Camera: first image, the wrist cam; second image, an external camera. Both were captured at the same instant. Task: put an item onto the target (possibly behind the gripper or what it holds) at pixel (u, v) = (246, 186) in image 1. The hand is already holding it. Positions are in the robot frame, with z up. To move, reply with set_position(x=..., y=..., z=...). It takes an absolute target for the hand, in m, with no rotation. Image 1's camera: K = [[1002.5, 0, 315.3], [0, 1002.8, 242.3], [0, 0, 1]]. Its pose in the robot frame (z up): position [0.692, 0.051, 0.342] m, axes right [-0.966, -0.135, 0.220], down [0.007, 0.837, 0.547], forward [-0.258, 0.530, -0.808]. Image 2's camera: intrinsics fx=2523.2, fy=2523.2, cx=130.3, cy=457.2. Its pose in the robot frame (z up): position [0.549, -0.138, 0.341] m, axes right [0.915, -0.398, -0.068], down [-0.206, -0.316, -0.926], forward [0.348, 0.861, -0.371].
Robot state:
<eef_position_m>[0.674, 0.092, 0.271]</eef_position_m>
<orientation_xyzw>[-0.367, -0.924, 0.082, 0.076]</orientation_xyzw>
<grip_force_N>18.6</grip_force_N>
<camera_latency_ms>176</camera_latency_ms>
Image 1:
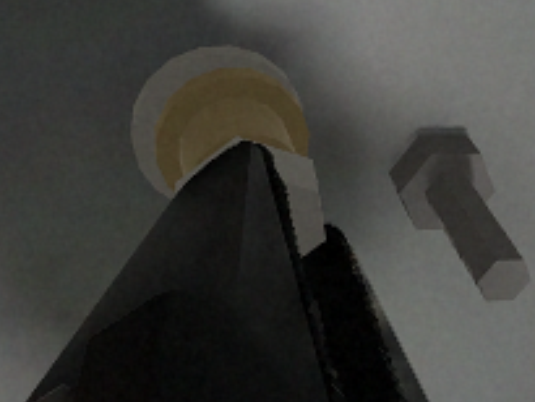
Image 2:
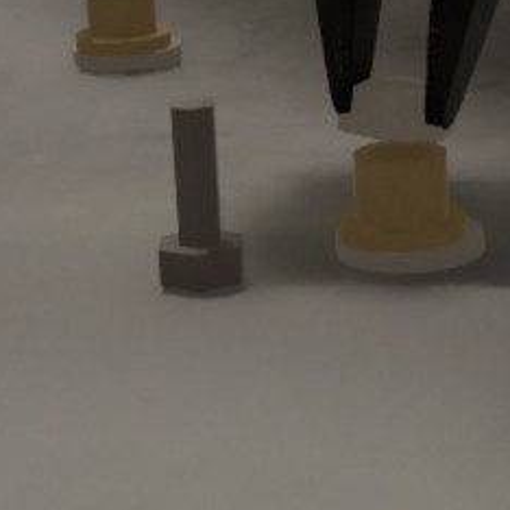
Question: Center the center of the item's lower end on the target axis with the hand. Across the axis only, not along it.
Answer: set_position(x=0.674, y=0.092, z=0.271)

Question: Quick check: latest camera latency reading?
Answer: 176 ms
